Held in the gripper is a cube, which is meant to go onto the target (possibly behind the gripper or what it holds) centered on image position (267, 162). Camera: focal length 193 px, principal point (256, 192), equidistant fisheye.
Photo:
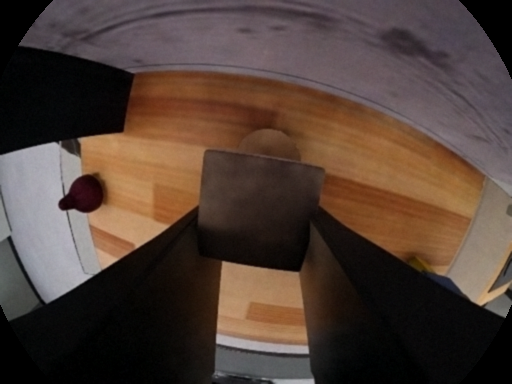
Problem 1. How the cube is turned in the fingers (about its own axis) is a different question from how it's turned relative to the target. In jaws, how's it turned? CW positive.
+13°
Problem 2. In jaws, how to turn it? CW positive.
-13°
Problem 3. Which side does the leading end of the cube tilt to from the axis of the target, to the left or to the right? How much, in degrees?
1° left
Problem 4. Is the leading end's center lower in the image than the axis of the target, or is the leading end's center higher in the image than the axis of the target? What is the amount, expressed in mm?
8 mm lower
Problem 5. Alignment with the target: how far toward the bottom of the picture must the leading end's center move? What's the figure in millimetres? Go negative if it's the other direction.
-8
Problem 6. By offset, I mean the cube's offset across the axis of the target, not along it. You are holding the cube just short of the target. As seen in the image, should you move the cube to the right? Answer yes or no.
Yes
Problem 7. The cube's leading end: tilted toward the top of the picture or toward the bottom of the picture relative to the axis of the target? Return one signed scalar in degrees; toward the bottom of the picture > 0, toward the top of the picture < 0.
5
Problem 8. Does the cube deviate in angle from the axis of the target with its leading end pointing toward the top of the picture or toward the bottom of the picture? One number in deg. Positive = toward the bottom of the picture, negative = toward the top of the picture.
5
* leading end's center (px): (257, 202)
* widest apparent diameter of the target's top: 67 px
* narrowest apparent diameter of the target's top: 65 px
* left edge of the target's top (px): (233, 162)
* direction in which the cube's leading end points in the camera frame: [0.05, -0.23, 0.97]
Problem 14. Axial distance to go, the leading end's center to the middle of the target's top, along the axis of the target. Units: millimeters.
Hard to tell from nearly end-on: probably 21 to 32 mm. A side view would settle it.
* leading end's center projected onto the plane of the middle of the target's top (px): (261, 180)
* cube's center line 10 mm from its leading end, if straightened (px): (255, 216)
